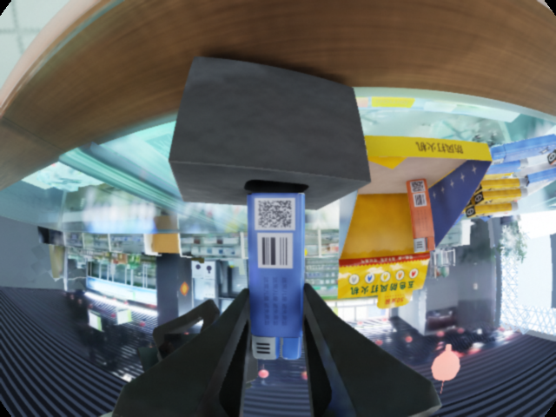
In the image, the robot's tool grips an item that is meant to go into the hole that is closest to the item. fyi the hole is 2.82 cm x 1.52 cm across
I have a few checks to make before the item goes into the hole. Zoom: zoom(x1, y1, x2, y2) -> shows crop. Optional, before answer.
zoom(120, 77, 460, 417)
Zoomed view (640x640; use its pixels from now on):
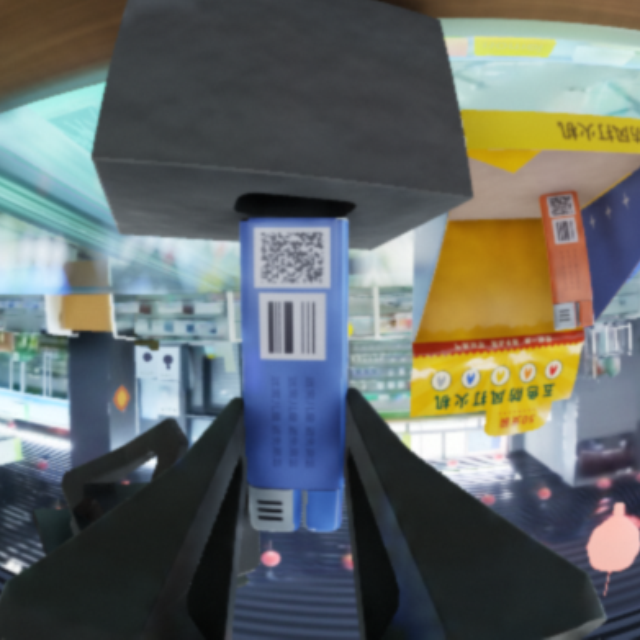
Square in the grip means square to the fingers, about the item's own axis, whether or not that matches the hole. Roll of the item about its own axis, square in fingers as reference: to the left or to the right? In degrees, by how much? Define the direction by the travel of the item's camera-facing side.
Left, 5°
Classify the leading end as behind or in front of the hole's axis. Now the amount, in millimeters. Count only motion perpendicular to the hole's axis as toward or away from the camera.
In front, 0.1 mm
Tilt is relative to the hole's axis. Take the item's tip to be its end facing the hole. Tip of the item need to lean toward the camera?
No
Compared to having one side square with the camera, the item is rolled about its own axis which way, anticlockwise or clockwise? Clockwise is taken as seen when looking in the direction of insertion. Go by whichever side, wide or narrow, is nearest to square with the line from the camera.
Anticlockwise
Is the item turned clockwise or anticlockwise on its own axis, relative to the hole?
Anticlockwise
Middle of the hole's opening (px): (294, 207)
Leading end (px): (294, 218)
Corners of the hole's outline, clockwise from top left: (240, 191), (362, 202), (338, 221), (230, 212)
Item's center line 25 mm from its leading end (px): (295, 324)
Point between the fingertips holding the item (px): (294, 410)
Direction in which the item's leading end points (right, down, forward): [-0.01, -1.00, -0.02]
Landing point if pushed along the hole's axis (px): (294, 207)
